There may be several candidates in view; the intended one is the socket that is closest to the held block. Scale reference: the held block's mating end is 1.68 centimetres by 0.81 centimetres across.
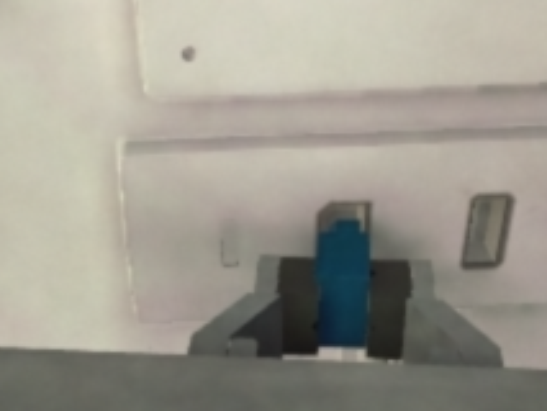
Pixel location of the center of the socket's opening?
(341, 239)
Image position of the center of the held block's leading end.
(344, 247)
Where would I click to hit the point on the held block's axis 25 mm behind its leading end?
(342, 310)
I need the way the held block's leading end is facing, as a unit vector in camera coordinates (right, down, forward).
[0.10, -0.59, 0.80]
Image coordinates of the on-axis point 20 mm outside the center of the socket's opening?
(354, 286)
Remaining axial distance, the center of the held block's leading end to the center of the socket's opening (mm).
4 mm
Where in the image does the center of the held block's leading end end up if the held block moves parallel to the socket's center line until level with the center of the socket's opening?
(342, 239)
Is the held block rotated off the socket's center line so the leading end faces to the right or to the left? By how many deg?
right, 10 degrees
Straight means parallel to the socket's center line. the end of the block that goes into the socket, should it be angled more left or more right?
left
